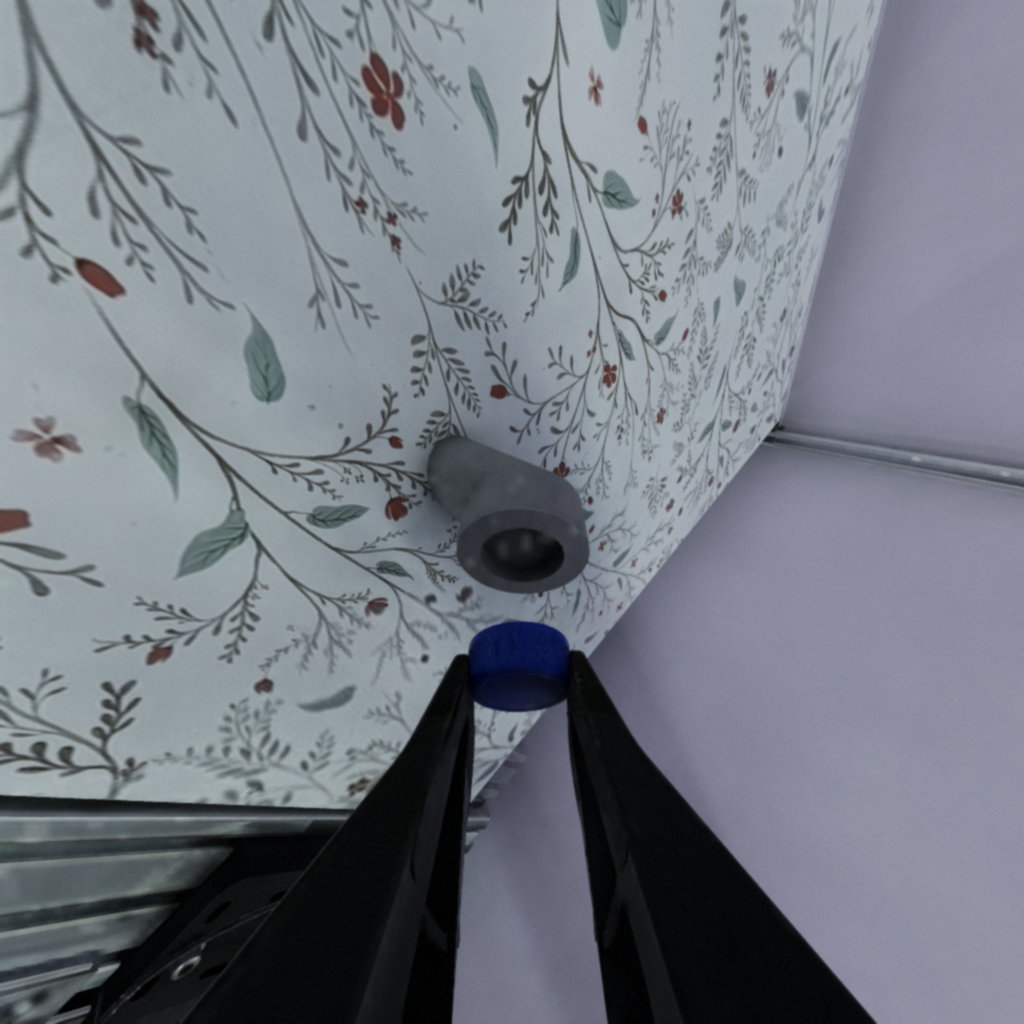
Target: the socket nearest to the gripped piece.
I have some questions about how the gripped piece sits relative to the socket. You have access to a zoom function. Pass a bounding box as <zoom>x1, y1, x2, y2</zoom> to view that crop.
<zoom>350, 470, 650, 770</zoom>
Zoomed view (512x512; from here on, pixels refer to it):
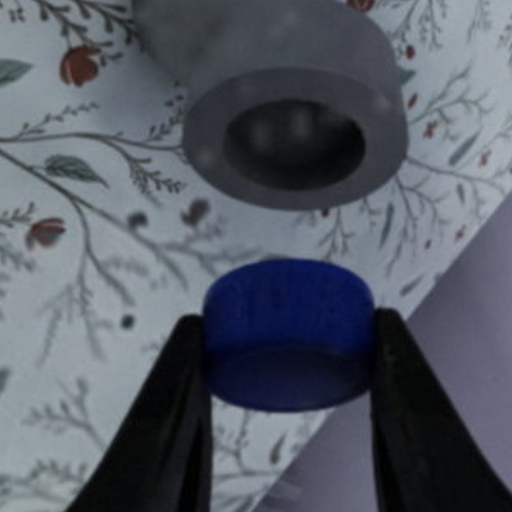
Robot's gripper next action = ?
Swing the gripped piece's rear end 4° to the left and 5° further from the camera, pivoting on its leading end. Then push it straight in.
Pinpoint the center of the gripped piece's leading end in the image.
[288, 306]
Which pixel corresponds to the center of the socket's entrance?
[293, 149]
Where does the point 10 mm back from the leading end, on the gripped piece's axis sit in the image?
[290, 365]
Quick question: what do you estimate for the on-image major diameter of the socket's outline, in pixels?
144 px
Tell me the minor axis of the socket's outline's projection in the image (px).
91 px
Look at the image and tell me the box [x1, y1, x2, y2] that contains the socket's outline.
[221, 99, 365, 190]
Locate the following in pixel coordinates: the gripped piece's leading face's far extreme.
[287, 345]
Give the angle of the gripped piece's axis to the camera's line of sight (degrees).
62°
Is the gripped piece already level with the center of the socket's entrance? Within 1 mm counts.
no
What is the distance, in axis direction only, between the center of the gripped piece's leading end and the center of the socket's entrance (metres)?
0.0349 m
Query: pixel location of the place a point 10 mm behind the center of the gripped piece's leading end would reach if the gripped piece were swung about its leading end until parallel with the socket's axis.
[286, 367]
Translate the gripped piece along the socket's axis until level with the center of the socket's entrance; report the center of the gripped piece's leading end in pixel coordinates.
[293, 150]
